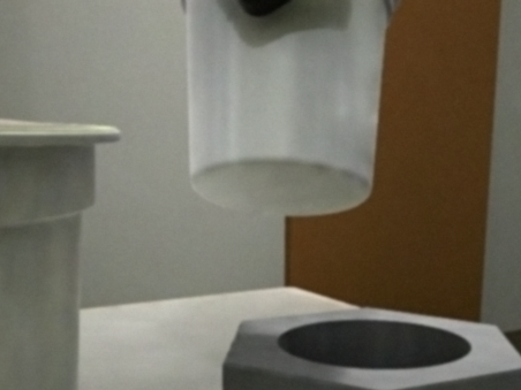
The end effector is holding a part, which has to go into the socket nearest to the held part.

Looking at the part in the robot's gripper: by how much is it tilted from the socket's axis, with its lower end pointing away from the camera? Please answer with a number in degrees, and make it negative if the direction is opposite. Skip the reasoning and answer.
-22

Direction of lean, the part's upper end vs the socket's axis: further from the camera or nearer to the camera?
further

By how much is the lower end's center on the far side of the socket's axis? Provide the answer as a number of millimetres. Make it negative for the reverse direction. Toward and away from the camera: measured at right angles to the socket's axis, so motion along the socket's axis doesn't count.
+5.1

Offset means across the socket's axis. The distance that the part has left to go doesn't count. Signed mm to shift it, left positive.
-19.4 mm

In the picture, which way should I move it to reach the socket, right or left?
right

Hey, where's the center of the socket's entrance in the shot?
[374, 341]

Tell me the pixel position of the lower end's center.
[281, 192]

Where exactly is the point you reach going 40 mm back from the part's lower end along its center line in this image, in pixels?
[287, 7]

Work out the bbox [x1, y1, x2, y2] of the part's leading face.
[190, 161, 371, 217]

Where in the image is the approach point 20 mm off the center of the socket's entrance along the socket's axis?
[377, 244]

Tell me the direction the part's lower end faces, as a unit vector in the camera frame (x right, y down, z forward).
[-0.02, 0.99, -0.15]

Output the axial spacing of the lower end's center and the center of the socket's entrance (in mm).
29.3 mm

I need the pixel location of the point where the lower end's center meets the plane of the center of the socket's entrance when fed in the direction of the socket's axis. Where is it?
[280, 333]

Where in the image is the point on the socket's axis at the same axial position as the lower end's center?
[379, 197]
